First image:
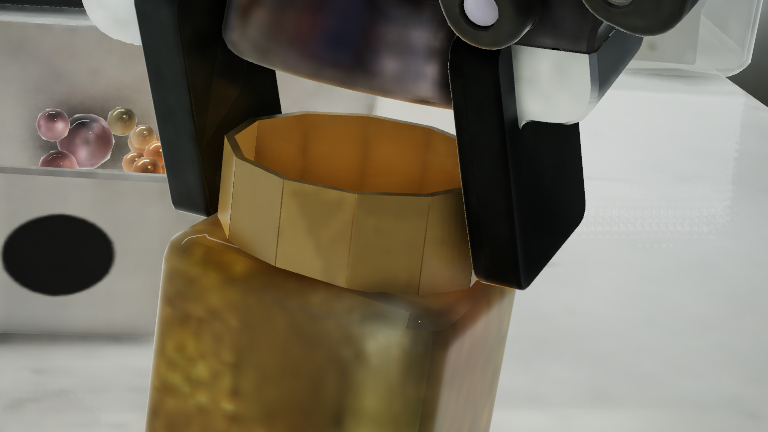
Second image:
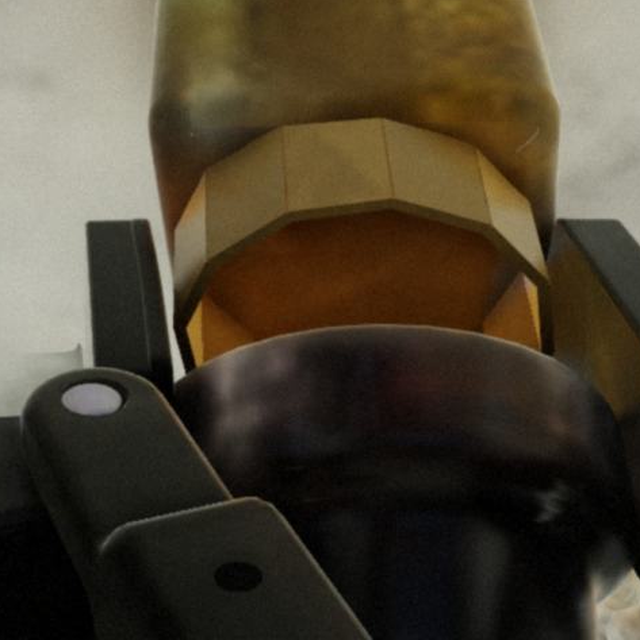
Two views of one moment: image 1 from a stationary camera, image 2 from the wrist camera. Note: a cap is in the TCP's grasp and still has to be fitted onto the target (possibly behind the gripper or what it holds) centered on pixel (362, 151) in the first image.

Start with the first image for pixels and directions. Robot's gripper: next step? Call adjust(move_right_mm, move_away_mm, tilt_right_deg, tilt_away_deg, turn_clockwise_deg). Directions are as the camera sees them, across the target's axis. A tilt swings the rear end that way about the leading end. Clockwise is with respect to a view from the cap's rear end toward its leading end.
adjust(-1.2, -3.2, -5, -9, 0)
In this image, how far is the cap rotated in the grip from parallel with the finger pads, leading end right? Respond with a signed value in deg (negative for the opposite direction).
-4
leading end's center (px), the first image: (379, 83)
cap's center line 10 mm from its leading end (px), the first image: (393, 13)
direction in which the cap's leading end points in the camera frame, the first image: [-0.20, 0.97, 0.16]
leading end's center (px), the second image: (372, 431)
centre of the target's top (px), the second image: (363, 339)
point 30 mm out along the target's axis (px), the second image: (392, 590)
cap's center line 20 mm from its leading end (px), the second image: (387, 626)
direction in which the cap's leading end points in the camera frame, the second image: [0.06, -0.76, 0.65]
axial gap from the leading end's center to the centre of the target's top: 9 mm
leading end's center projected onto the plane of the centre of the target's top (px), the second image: (364, 362)
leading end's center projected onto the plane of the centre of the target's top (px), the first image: (371, 146)
